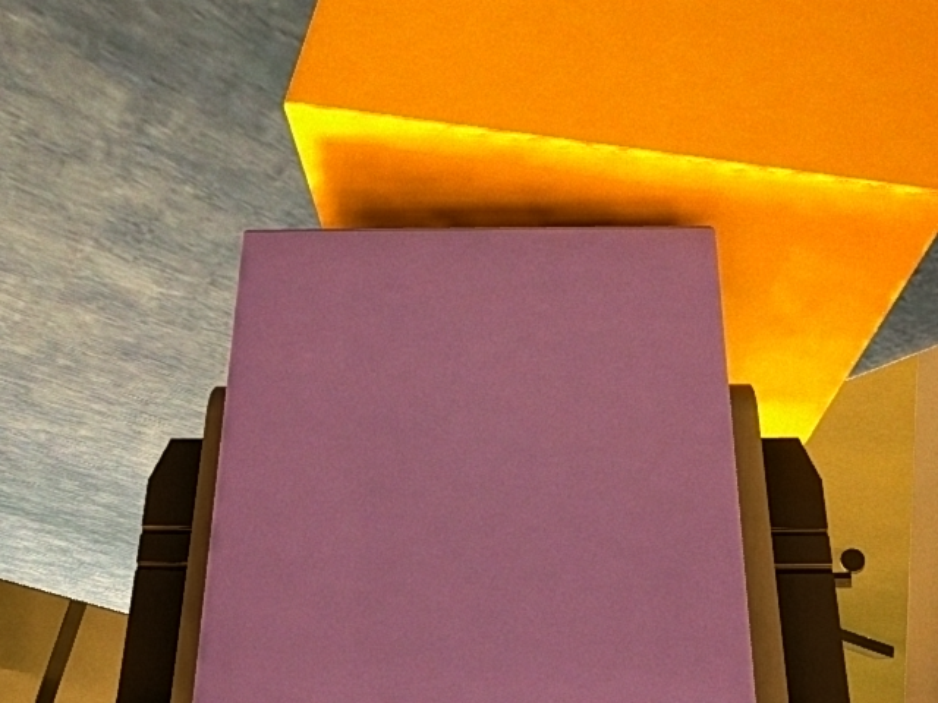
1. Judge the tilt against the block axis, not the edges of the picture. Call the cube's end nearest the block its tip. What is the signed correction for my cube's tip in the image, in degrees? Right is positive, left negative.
11°

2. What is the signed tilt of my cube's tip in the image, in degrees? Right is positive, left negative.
-11°

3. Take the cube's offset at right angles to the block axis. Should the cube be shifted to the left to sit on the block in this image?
No

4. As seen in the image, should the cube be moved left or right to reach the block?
Right

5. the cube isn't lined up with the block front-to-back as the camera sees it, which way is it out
forward, toward the camera

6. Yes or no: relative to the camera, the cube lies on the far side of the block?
No
